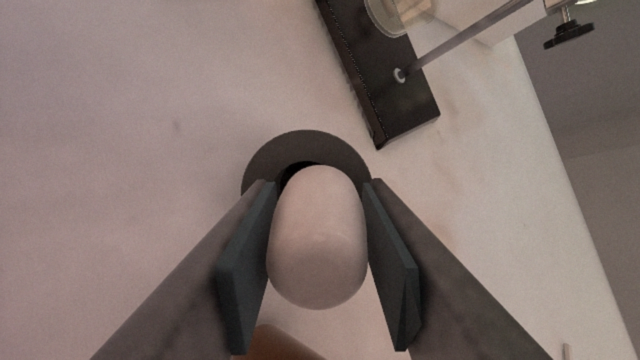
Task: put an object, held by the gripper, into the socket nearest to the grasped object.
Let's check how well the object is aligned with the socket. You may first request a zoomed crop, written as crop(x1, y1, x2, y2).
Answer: crop(220, 80, 430, 290)
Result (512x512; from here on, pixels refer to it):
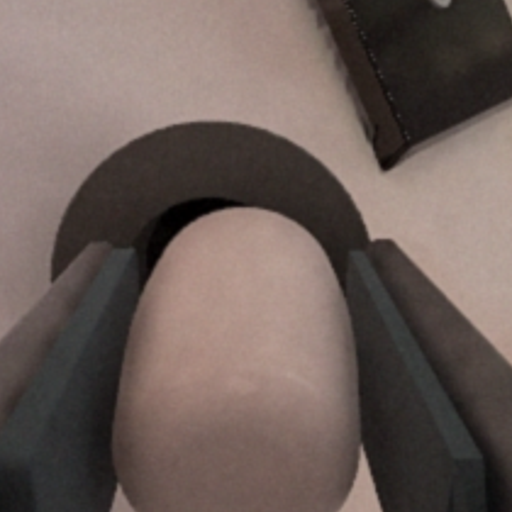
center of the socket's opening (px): [211, 288]
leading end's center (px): [244, 294]
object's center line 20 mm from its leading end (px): [241, 354]
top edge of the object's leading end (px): [244, 206]
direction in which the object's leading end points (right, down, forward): [0.02, -0.30, 0.95]
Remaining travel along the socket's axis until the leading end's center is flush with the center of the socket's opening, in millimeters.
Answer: Can't tell exactly when looking along the axis: about 0 to 7 mm. A side view would help.
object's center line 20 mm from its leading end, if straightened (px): [240, 334]
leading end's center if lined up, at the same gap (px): [209, 294]
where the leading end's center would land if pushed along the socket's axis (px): [245, 288]
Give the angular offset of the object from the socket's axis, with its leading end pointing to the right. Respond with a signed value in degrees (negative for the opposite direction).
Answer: 0
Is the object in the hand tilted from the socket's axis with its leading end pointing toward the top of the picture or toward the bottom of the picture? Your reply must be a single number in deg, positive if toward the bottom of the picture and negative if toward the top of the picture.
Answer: -8
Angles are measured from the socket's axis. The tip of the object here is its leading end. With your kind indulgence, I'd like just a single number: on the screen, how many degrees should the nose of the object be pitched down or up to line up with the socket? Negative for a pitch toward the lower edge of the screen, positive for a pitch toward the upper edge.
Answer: -8°
